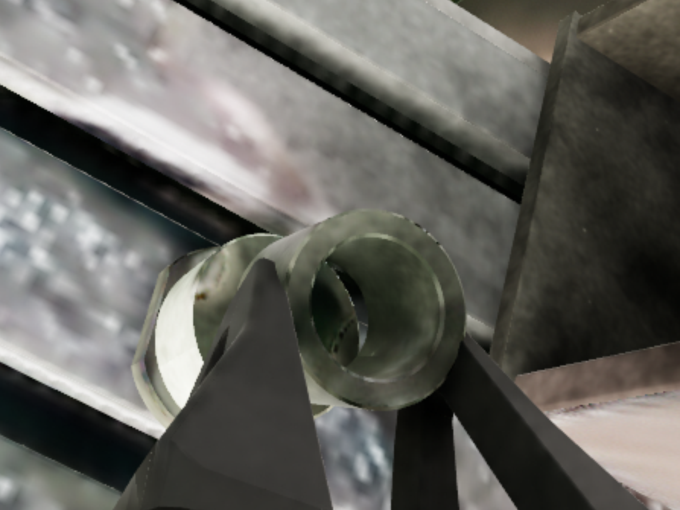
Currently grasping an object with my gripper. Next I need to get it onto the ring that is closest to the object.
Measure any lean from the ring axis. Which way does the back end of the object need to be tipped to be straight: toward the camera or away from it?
The back end needs to be tipped away from the camera.

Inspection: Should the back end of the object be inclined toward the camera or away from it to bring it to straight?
The back end should be inclined 15° away from the camera.

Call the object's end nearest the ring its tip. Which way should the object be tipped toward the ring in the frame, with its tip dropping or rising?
dropping

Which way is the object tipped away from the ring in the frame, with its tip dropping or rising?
rising

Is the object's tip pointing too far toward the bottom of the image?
No

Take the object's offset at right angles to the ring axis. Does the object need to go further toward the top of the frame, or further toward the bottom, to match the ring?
Further toward the top

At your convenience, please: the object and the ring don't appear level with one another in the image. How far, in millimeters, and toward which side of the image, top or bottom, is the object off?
Toward the bottom, 2.0 mm

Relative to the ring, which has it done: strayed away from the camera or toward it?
away

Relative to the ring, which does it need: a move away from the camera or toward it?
toward
